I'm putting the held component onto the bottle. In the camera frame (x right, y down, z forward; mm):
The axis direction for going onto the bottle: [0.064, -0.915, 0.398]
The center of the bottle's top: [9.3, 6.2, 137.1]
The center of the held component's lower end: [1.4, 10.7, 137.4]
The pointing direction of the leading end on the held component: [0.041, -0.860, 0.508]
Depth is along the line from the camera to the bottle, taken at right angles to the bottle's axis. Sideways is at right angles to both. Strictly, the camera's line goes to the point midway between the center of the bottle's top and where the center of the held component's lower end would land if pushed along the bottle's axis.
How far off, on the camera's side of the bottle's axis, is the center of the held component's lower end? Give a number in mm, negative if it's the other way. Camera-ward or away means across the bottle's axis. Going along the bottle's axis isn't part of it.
-2
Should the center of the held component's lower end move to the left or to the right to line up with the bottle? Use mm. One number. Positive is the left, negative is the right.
-8
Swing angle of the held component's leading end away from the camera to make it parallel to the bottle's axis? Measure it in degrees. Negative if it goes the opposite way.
-7.0
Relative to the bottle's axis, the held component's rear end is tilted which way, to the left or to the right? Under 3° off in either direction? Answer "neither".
neither
